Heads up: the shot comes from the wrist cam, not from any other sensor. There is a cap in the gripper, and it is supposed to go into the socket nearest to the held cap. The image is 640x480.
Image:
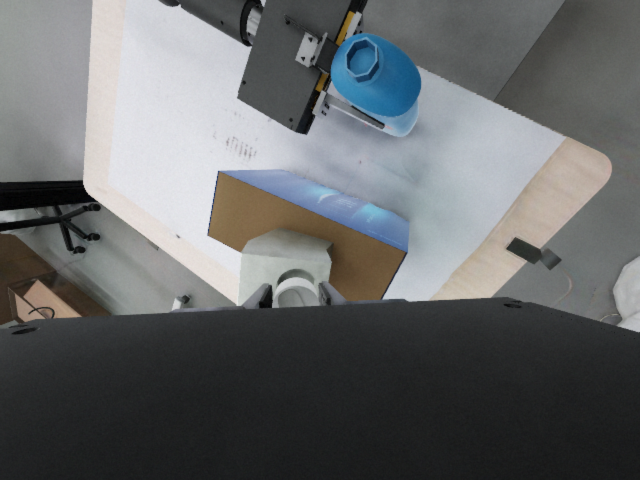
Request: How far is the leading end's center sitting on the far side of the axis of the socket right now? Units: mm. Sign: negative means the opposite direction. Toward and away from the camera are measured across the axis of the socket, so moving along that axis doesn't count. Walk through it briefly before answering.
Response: Leading end at (295, 297), socket at (296, 287)
Gap along the axis ≈ 30.1 mm
Pushed straight in, it lands at (295, 279)
Its miss has a component of 7.6 px closer to the camera
Scale that way ≈ 1.06 px/mm
Offset = 7.6 / 1.06 = 7.2 mm
=> -7.2

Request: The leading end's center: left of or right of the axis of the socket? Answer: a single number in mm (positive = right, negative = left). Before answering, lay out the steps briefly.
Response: Leading end at (295, 297), socket at (296, 287)
Gap along the axis ≈ 30.1 mm
Pushed straight in, it lands at (295, 279)
Its miss has a component of 0.7 px left
Scale that way ≈ 1.16 px/mm
Offset = 0.7 / 1.16 = 0.6 mm
=> -0.6

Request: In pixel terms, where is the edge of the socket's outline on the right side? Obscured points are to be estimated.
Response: (316, 286)

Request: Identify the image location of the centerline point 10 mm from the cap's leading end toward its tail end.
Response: (296, 304)

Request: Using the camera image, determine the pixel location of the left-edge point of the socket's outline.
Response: (276, 288)

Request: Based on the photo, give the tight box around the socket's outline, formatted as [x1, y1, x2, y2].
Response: [276, 268, 316, 305]

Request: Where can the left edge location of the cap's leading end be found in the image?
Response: (274, 298)

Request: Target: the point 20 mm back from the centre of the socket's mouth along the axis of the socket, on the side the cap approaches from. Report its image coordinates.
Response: (296, 299)

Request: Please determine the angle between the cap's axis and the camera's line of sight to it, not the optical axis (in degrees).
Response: 27 degrees

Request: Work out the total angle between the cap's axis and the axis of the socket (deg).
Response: 2 degrees
